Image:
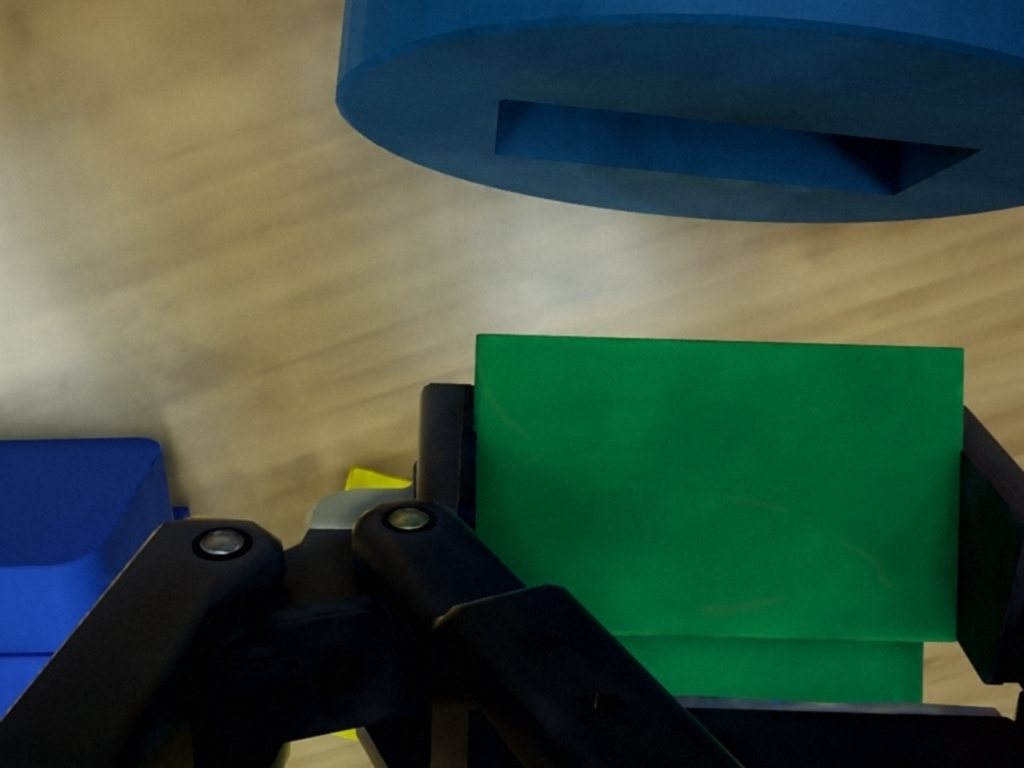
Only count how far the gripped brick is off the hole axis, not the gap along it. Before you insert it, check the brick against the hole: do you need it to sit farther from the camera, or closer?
Farther

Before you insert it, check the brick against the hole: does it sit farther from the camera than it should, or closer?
Closer

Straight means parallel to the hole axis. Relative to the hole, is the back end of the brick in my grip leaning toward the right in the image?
Yes

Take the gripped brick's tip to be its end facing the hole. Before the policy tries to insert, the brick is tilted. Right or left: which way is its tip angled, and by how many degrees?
Left, 4 degrees

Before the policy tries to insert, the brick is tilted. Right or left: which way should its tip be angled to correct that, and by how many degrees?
Right, 4 degrees
